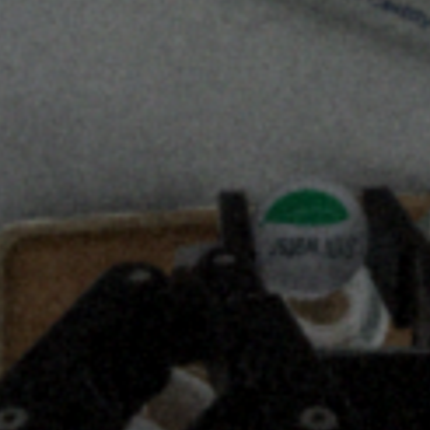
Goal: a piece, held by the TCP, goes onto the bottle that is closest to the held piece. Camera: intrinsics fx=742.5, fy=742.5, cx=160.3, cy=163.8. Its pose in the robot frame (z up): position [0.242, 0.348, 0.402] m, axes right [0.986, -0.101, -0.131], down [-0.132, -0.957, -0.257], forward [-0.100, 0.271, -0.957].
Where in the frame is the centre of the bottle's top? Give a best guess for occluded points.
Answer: (321, 287)
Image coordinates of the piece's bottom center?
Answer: (302, 241)
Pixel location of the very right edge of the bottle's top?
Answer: (366, 287)
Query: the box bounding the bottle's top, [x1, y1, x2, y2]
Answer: [277, 244, 366, 332]
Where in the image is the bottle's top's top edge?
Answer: (319, 244)
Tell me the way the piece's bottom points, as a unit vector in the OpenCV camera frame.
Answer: [0.06, 0.23, 0.97]
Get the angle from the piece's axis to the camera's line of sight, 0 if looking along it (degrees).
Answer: 10 deg
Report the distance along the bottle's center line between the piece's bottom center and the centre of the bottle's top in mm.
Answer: Hard to tell from nearly end-on: probably 0 to 24 mm. A look from the side would settle it.
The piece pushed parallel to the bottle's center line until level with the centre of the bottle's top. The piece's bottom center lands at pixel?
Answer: (300, 246)
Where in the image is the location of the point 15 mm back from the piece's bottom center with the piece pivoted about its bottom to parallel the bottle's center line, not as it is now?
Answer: (305, 232)
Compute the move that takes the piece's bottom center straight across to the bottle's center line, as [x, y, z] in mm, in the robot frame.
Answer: [4.3, -12.6, 0.0]
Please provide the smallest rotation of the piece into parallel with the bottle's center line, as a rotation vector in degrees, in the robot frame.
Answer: [-2, -4, 0]
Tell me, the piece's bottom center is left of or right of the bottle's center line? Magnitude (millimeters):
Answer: left, 6 mm
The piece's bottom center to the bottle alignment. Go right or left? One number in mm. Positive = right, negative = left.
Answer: 6
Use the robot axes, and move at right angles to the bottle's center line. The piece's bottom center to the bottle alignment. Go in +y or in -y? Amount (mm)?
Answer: -y, 13 mm
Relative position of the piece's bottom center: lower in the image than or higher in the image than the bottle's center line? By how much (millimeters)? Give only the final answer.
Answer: higher, 12 mm
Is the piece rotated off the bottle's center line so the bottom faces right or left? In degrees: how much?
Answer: left, 4 deg
